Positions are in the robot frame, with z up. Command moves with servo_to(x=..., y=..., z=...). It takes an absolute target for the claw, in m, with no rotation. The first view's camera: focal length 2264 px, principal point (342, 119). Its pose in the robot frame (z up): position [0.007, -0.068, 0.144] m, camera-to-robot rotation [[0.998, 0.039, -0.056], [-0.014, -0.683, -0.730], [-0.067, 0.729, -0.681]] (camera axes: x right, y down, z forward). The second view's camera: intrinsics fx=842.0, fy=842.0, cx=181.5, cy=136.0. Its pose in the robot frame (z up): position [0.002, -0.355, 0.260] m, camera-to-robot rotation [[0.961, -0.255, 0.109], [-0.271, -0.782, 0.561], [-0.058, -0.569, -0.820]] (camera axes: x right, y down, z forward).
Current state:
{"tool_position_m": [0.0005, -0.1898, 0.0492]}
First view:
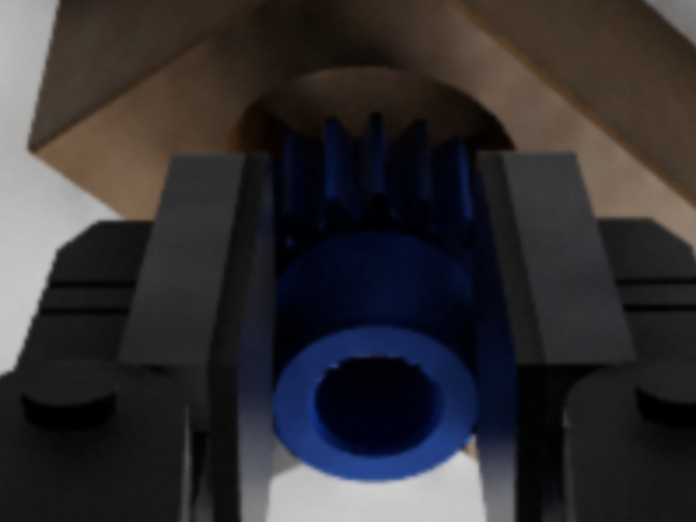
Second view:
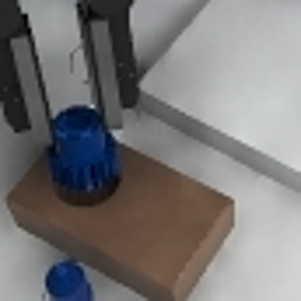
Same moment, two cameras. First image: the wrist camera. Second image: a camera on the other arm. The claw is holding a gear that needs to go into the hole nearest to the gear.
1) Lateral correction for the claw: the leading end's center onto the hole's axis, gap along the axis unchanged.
servo_to(x=0.0003, y=-0.1893, z=0.0492)
